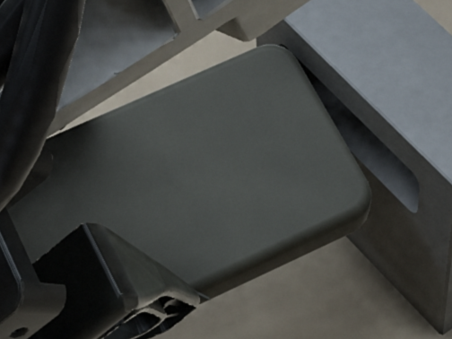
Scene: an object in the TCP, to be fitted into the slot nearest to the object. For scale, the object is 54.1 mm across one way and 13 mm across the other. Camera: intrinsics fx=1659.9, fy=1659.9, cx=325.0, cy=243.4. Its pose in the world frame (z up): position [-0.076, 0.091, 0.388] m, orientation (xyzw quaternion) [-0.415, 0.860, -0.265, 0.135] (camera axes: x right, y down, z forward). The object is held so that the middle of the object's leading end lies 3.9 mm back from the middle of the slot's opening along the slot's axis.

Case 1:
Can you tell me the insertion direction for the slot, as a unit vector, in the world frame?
[0.00, -1.00, 0.00]
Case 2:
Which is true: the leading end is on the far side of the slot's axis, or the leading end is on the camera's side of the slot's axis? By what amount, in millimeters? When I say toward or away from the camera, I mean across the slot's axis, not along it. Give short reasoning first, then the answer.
Leading end at (331, 126), slot at (346, 127)
Gap along the axis ≈ 3.9 mm
Pushed straight in, it lands at (343, 119)
Its miss has a component of 1.6 px towards the camera
Scale that way ≈ 1.51 px/mm
Offset = 1.6 / 1.51 = 1.1 mm
=> Camera's side, 1.1 mm
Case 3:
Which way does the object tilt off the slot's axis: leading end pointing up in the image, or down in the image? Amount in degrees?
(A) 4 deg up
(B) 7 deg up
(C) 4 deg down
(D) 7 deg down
D
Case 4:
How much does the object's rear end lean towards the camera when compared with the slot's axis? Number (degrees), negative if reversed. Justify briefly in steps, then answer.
If it were straight, the object would be seen about 68° from end-on
It's seen about 75° from end-on
Its rear end leans 75 - 68 = 7° away from the camera, so its leading end points towards the camera
=> -7
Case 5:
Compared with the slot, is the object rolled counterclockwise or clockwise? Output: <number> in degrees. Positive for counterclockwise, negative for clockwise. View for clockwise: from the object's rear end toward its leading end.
-11
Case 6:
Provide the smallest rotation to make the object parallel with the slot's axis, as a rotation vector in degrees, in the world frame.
[2, 0, 10]
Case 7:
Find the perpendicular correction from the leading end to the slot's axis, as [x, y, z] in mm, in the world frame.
[-1.3, 0.0, -2.0]
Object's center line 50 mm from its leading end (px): (155, 206)
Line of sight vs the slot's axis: 67 deg
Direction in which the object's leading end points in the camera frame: [0.88, -0.41, 0.22]
